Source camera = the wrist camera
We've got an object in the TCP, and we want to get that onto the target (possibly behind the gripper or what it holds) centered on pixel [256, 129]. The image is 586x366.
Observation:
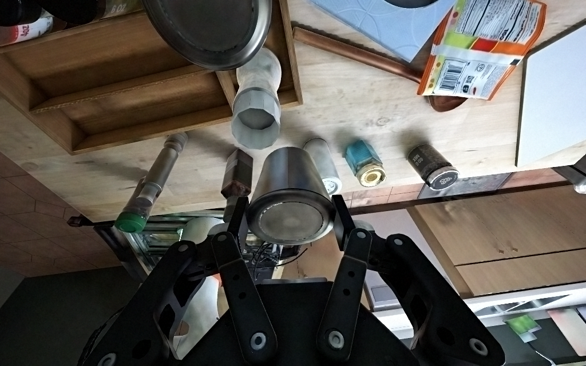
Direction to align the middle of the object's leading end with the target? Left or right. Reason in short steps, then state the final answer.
Leading end at (289, 168), target at (256, 129)
Gap along the axis ≈ 20.0 mm
Pushed straight on, it lands at (287, 155)
Its miss has a component of 30.6 px right
Scale that way ≈ 1.08 px/mm
Offset = 30.6 / 1.08 = 28.3 mm
=> left

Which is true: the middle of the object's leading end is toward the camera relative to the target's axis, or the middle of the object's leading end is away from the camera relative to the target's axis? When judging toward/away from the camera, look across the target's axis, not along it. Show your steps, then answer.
Leading end at (289, 168), target at (256, 129)
Gap along the axis ≈ 20.0 mm
Pushed straight on, it lands at (287, 155)
Its miss has a component of 26.5 px away from the camera
Scale that way ≈ 0.91 px/mm
Offset = 26.5 / 0.91 = 29.1 mm
=> away

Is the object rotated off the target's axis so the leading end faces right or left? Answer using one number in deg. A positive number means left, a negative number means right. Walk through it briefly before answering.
Leading end at (289, 168)
50 mm back along its center line: (290, 211)
If it were straight, that would be at (294, 212)
The difference has a component of 4.3 px left
At about 1.34 px/mm, that's 4.3 / 1.34 = 3.2 mm
Its back end leans asin(3.2 / 50) = 4° that way, so its leading end points right
=> -4

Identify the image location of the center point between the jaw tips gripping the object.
(290, 201)

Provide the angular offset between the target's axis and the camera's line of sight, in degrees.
30°

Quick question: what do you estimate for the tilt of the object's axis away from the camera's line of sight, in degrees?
39°

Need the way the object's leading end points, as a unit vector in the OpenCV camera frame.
[-0.03, -0.68, 0.73]
